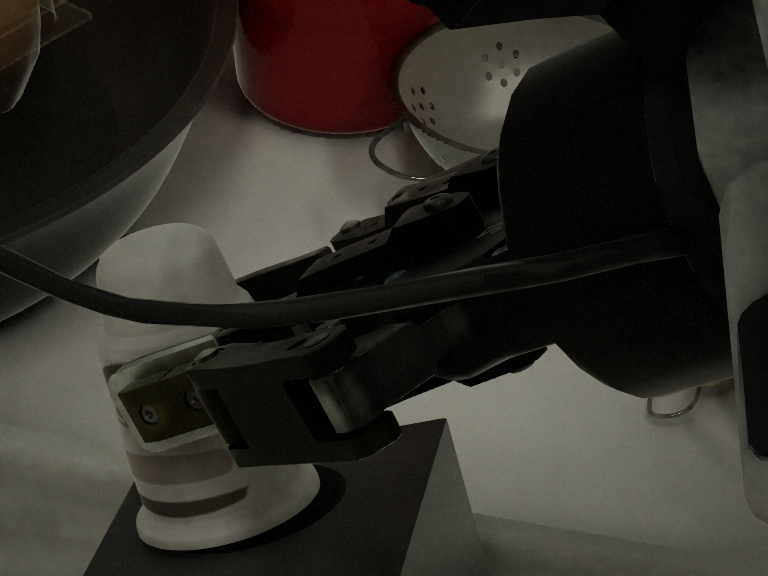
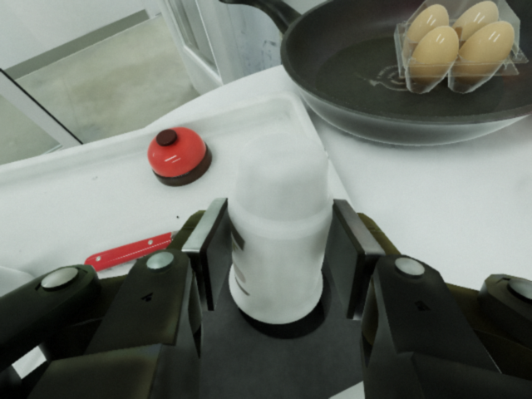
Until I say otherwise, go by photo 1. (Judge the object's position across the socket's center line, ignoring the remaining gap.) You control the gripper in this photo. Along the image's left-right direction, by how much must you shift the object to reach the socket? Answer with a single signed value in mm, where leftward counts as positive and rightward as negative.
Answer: -5.7 mm
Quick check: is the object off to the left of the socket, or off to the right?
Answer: It's off to the left.
